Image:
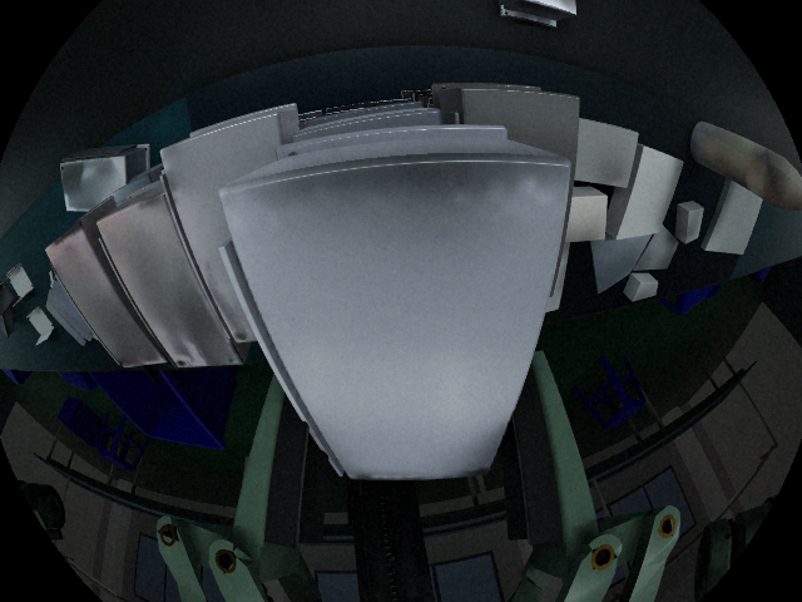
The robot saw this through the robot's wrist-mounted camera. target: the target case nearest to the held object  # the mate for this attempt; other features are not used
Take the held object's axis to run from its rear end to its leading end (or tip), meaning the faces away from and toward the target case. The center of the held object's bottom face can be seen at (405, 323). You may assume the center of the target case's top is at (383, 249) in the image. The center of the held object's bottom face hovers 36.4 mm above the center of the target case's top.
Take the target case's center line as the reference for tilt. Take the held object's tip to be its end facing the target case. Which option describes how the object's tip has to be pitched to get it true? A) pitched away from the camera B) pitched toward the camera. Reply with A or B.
B

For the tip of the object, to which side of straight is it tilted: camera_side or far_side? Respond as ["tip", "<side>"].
["tip", "far_side"]

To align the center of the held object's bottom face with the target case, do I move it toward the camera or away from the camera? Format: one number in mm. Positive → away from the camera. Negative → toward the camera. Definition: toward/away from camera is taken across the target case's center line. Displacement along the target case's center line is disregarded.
-6.5

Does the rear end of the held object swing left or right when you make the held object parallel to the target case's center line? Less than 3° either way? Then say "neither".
right

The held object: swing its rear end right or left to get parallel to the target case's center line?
right

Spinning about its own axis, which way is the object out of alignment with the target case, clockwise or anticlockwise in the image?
It's out clockwise.

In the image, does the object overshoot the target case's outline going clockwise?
Yes.

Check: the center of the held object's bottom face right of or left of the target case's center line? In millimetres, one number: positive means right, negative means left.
+3.2

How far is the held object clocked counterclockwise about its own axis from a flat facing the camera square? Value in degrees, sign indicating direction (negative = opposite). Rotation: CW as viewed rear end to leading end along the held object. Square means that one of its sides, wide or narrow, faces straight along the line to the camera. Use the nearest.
+4

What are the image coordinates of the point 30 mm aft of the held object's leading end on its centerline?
(405, 407)

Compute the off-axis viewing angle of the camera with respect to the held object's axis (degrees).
40°

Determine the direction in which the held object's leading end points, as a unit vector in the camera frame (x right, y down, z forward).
[0.02, -0.58, 0.81]

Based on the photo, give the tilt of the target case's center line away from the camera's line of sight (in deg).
29°

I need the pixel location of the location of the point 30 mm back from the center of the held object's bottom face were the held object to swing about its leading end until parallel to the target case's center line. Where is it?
(422, 410)

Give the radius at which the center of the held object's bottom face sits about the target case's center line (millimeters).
7.3 mm
